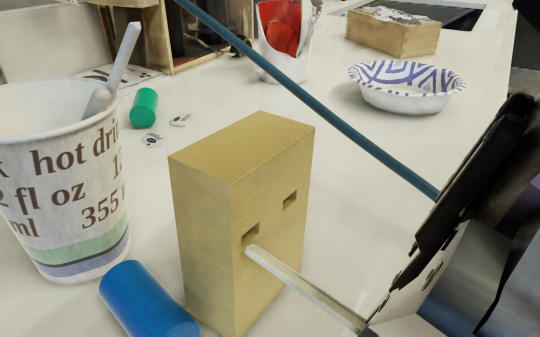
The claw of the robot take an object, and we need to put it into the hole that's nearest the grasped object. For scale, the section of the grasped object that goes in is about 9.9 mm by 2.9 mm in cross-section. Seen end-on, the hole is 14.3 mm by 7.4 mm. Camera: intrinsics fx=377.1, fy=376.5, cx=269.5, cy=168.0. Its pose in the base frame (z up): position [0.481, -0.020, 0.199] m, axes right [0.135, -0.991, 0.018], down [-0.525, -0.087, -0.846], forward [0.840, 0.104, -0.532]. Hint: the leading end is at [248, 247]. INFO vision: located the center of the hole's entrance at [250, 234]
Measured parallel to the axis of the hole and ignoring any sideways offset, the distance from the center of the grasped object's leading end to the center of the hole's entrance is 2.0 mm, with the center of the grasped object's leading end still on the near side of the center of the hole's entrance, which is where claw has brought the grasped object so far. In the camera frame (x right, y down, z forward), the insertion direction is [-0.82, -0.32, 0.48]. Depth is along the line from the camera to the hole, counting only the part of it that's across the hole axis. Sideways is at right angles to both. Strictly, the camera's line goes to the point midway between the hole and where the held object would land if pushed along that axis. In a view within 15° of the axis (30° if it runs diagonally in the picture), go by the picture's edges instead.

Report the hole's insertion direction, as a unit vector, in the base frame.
[0.46, 0.89, 0.00]
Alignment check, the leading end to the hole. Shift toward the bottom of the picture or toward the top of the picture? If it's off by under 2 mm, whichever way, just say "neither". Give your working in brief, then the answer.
Leading end at [248, 247], hole at [250, 234]
Gap along the axis ≈ 2.0 mm
Pushed straight in, it lands at [244, 245]
Its miss has a component of 12.5 px toward the bottom of the picture
Scale that way ≈ 2.09 px/mm
Offset = 12.5 / 2.09 = 6.0 mm
Answer: Up
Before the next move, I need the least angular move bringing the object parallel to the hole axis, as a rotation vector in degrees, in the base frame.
[-10, 5, 0]
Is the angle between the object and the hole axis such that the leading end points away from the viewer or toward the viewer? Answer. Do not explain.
Toward
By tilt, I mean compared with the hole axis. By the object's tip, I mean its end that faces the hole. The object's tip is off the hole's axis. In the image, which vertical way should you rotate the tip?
Down
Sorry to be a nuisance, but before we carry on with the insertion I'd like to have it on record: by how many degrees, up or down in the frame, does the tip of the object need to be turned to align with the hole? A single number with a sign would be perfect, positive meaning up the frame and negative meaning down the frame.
-7°
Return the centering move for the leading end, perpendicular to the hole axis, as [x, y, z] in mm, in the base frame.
[4.0, -2.1, 4.0]
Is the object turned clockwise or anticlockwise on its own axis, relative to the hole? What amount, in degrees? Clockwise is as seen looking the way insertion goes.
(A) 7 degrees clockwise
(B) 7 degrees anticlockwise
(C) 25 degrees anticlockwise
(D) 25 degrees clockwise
D
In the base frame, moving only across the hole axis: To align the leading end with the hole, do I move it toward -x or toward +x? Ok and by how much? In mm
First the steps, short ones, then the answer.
Move toward the bottom of the picture ≈ -6.0 mm, along [-0.68, 0.35, -0.64]
Move away from the viewer ≈ -0.2 mm, along [0.57, -0.30, -0.77]
x: -6.0 × -0.68 + -0.2 × 0.57 = 4.0 mm
Answer: +x, 4.0 mm
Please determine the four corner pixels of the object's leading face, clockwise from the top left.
[244, 247], [254, 242], [251, 247], [242, 252]
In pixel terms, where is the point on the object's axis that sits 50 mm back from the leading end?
[338, 310]
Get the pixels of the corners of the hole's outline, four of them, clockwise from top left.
[241, 236], [259, 221], [259, 232], [241, 248]
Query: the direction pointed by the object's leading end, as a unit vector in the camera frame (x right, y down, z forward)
[-0.80, -0.47, 0.37]
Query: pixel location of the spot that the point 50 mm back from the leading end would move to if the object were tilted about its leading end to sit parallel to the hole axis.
[342, 297]
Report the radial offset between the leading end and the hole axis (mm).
6.0 mm
